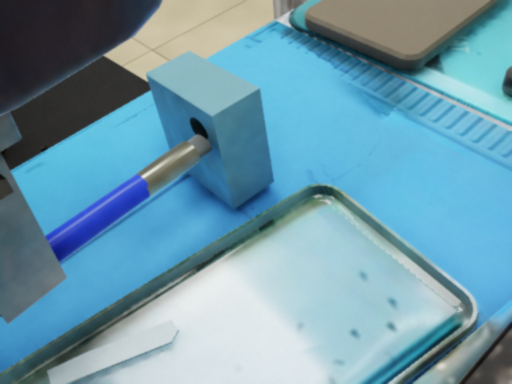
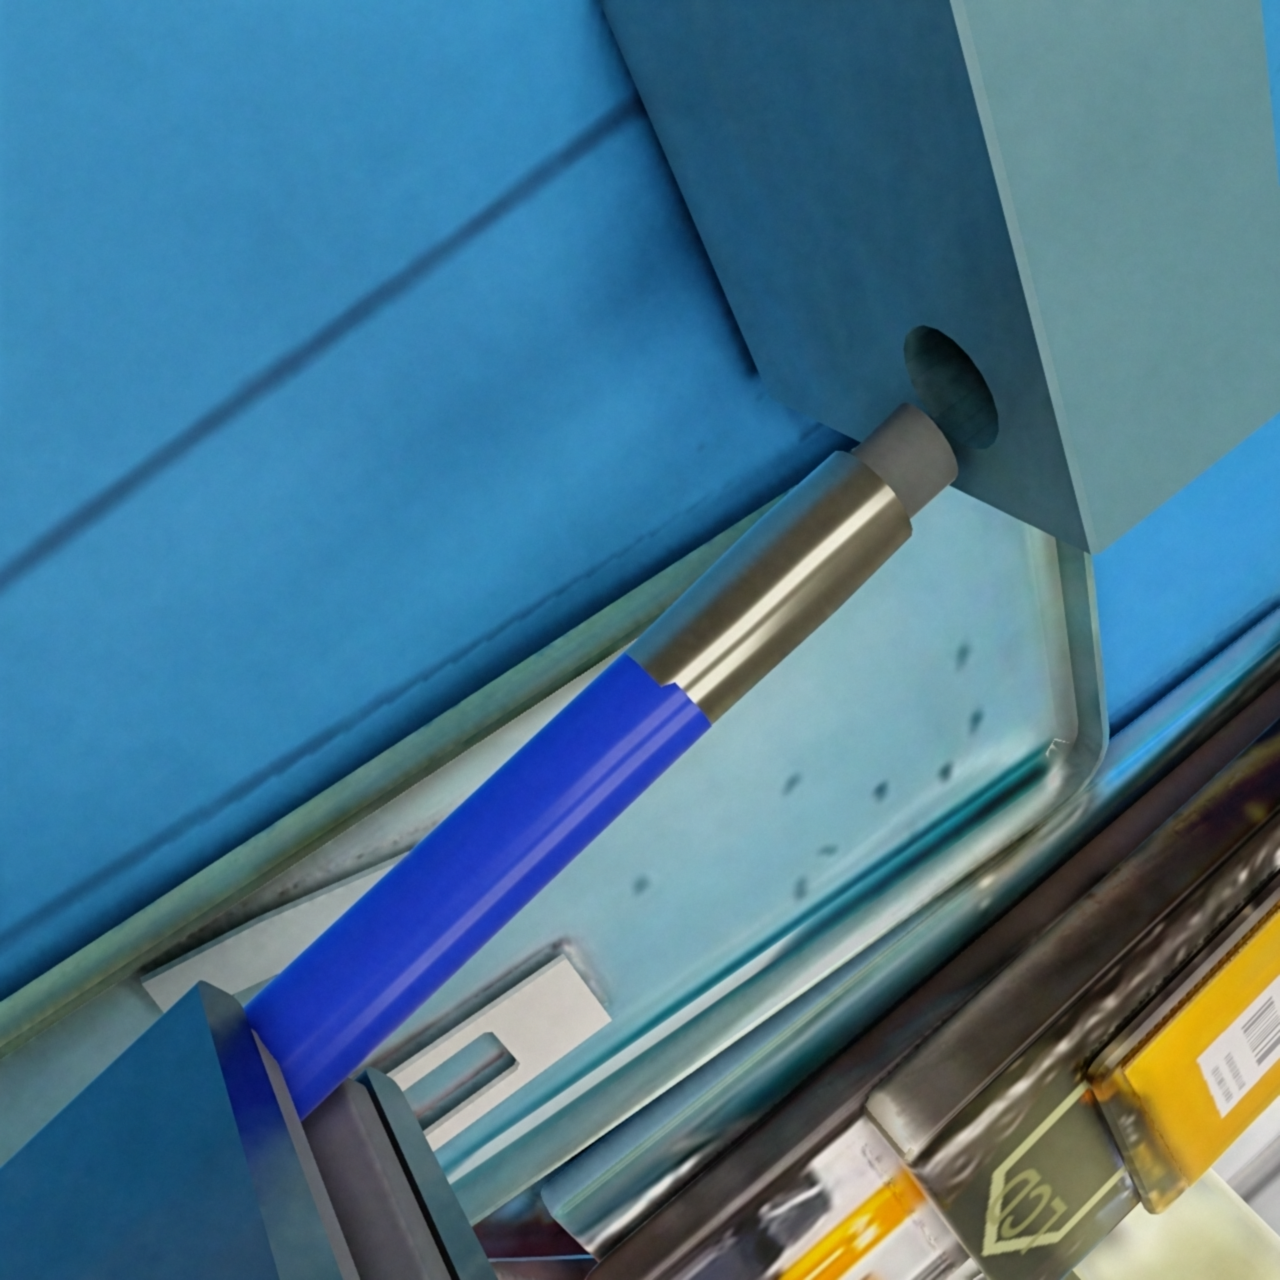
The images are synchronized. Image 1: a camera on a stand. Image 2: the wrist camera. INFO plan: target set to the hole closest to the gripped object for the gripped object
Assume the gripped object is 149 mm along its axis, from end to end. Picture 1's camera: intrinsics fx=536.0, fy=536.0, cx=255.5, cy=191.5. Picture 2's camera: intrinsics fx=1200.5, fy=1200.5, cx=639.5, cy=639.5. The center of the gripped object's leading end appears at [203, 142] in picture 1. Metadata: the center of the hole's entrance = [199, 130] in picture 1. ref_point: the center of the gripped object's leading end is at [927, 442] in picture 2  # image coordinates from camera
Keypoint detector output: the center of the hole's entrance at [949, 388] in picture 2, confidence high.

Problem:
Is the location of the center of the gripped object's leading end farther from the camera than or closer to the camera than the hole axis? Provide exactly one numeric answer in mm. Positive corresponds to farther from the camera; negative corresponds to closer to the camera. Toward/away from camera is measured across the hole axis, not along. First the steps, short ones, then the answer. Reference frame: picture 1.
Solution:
Picture 1: leading end at [203, 142], hole at [199, 130]
Picture 2: leading end at [927, 442], hole at [949, 388]
Let g be the gap along the axis, d the offset away from picture 1's camera, and s the offset downward in picture 1
s ≈ 4.5 mm
In picture 1 it looks 0.9 mm out along the axis: 0.93 g + 0.37 d = 0.9
In picture 2 it looks 2.3 mm across the axis (down is positive): -1.0 d + 0.05 s = 2.3
Solving: g = 1.8 mm, d = -2.1 mm
Final answer: -2.1
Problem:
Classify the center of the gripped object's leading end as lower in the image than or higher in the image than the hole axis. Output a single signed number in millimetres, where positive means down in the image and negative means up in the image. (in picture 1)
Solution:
4.5
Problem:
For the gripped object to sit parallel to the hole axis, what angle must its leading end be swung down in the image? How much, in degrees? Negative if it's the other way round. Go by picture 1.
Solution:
3
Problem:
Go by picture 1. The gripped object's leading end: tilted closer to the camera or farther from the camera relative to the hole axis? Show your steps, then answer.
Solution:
If it were straight, the gripped object would be seen about 68° from end-on
It's seen about 62° from end-on
Its tail end leans 68 - 62 = 6° closer to the camera, so its leading end points farther from the camera
Final answer: Farther
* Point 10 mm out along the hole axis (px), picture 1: [176, 144]
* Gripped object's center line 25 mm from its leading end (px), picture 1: [147, 182]
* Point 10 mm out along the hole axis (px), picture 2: [844, 467]
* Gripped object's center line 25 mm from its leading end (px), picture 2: [691, 666]
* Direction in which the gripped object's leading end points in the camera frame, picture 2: [0.73, -0.68, 0.08]
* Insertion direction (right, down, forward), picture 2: [0.79, -0.59, 0.14]
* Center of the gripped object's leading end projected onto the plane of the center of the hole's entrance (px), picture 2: [946, 428]
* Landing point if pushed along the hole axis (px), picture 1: [207, 140]
